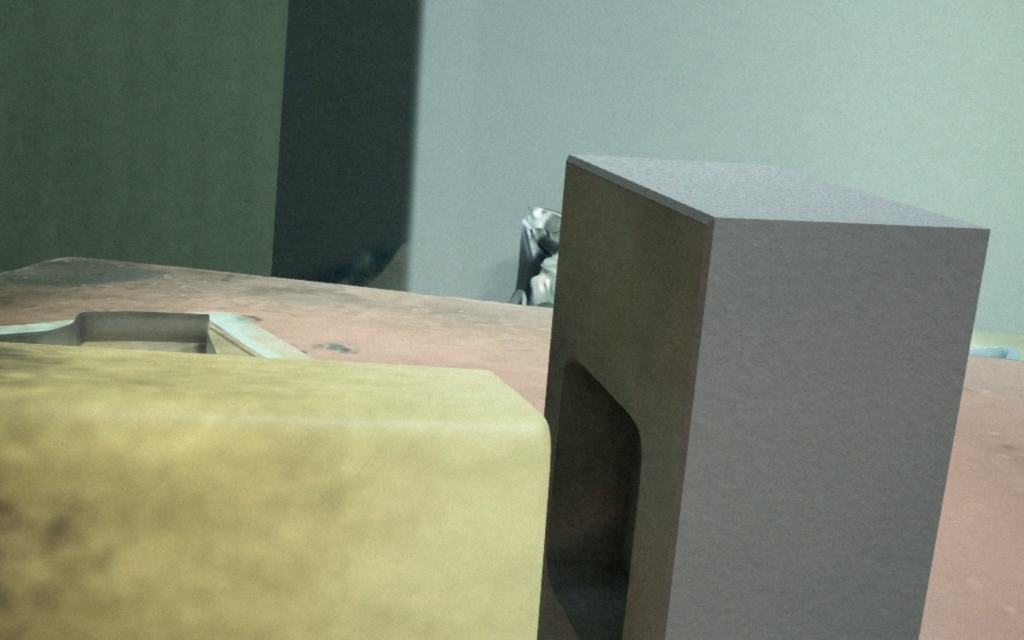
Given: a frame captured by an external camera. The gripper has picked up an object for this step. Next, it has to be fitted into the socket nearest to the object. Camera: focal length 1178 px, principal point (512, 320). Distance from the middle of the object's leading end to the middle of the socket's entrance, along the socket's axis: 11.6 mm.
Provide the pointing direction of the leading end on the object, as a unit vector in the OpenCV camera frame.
[0.97, 0.04, 0.23]
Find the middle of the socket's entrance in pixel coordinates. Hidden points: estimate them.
(588, 512)
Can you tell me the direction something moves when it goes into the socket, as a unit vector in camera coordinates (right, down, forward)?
[0.97, 0.02, 0.24]
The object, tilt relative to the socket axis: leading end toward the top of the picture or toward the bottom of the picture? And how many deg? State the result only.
Down, 1°
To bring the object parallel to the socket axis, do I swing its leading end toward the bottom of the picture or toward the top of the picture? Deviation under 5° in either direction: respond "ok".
ok
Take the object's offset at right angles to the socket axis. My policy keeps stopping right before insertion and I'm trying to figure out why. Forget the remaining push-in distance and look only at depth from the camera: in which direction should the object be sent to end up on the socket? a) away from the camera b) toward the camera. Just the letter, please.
a
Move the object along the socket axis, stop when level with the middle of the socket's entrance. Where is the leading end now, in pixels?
(595, 518)
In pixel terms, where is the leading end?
(516, 519)
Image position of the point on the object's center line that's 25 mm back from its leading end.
(337, 518)
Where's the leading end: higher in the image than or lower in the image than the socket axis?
Lower
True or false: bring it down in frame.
False
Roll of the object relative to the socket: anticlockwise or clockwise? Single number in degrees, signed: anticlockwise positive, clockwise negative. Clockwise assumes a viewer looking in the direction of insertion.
7
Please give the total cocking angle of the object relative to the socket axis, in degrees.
1°
